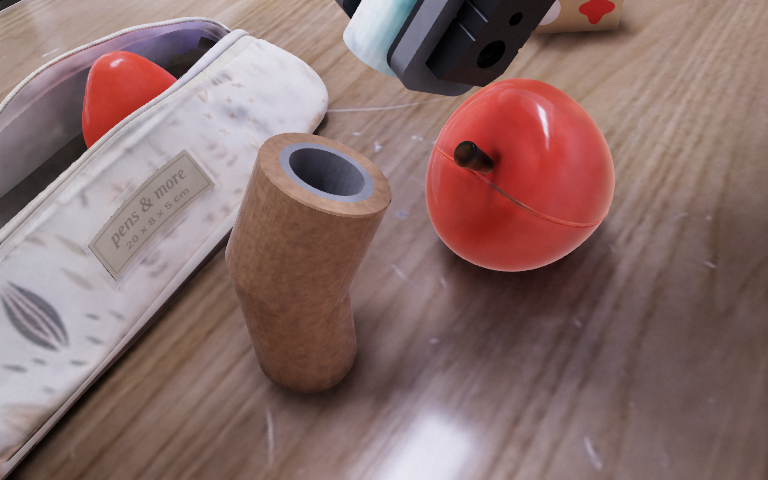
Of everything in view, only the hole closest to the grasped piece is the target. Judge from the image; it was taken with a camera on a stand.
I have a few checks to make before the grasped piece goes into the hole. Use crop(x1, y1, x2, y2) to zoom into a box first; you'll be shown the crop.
crop(180, 0, 480, 300)
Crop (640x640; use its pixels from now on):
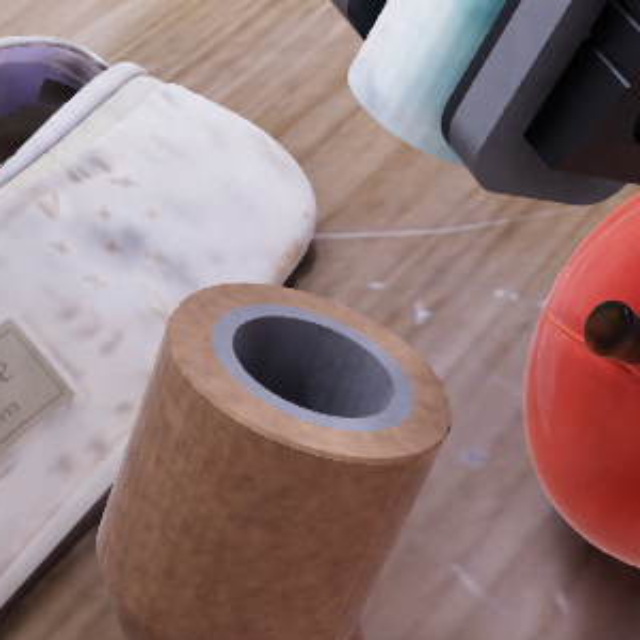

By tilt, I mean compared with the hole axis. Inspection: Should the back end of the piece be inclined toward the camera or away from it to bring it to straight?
The back end should be inclined 4° away from the camera.

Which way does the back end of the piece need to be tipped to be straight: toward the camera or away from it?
The back end needs to be tipped away from the camera.

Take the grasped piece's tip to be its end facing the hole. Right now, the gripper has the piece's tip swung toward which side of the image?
Left

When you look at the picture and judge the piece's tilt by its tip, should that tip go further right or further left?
The tip should go further right.
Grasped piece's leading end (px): (430, 113)
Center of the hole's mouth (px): (314, 365)
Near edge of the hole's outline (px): (298, 406)
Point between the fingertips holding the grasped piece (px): (497, 42)
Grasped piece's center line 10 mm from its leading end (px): (475, 28)
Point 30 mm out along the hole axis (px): (409, 131)
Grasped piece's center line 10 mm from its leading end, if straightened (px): (467, 21)
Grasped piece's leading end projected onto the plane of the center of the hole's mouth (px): (323, 373)
